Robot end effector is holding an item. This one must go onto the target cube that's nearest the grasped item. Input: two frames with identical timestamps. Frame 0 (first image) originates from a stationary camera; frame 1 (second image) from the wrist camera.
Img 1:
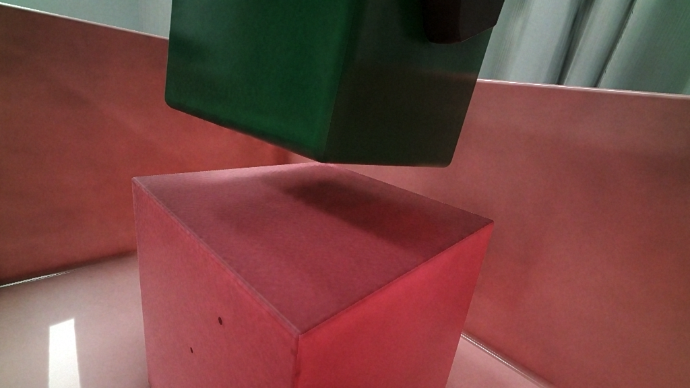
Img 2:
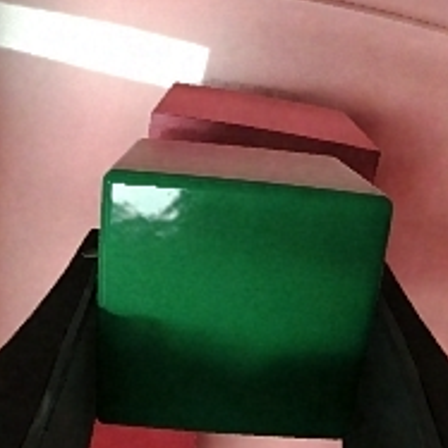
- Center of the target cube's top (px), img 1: (319, 198)
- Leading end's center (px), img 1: (316, 140)
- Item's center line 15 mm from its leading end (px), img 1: (330, 73)
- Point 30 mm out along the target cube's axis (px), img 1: (336, 56)
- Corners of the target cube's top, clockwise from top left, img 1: (126, 173), (324, 160), (496, 220), (299, 335)
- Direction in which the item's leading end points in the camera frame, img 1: [-0.22, 0.95, 0.23]
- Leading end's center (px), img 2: (228, 242)
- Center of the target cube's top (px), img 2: (247, 236)
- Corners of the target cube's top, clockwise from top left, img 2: (149, 109), (382, 150), (329, 347), (124, 316)
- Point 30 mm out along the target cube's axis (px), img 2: (251, 285)
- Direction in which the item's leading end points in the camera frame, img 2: [-0.02, -0.36, 0.93]
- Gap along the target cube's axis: 12.1 mm
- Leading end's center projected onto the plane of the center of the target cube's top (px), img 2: (228, 225)
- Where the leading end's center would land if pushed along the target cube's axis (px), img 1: (310, 189)
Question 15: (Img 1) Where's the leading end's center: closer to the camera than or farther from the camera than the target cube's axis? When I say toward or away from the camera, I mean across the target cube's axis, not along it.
Farther
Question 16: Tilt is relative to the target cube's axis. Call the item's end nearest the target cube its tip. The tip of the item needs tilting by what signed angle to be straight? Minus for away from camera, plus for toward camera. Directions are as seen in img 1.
-3°
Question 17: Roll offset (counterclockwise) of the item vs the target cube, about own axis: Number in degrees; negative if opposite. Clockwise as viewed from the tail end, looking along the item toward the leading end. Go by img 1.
4
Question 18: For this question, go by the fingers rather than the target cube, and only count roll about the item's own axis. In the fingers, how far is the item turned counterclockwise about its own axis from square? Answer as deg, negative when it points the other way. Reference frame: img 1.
0
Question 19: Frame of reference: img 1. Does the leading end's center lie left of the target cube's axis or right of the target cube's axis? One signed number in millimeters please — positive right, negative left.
-2.2
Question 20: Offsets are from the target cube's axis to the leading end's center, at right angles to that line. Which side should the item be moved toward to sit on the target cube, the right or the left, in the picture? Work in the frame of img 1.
right
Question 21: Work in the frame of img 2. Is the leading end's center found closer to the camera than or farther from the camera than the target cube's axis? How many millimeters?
3.3 mm closer
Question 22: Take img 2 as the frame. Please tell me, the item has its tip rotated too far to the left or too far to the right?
Too far to the left.
